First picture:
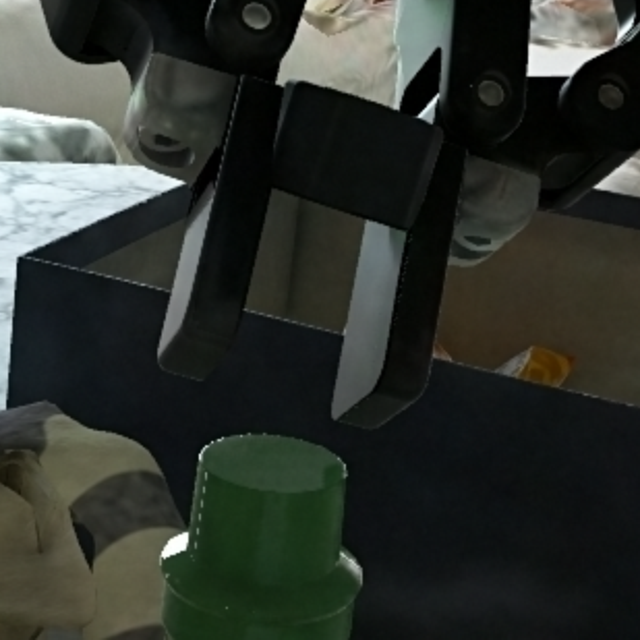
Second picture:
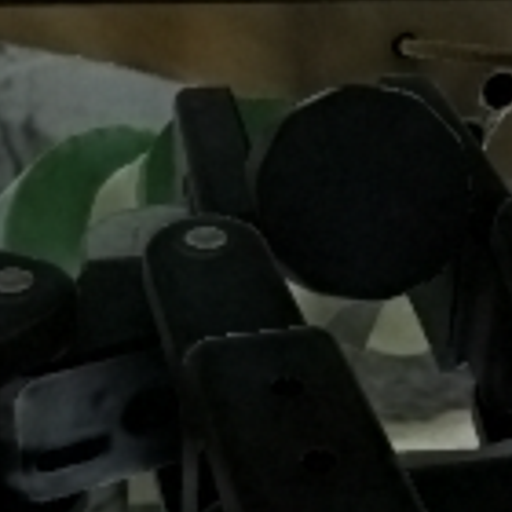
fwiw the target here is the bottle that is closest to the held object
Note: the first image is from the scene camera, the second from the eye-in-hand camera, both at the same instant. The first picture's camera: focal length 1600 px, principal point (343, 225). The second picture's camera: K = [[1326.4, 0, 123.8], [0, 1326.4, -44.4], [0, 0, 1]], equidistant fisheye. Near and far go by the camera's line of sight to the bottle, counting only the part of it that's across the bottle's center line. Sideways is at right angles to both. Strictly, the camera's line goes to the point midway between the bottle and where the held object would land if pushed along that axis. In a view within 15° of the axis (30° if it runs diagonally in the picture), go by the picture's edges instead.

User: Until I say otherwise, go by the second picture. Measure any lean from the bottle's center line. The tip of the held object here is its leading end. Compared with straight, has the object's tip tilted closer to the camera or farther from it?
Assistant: Farther from the camera.
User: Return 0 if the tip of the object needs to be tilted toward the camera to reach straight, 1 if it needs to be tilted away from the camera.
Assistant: 0
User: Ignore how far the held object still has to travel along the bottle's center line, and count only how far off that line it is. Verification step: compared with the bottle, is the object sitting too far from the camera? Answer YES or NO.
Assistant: NO
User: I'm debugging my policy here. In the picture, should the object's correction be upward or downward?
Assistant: Upward
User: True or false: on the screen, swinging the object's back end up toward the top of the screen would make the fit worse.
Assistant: False
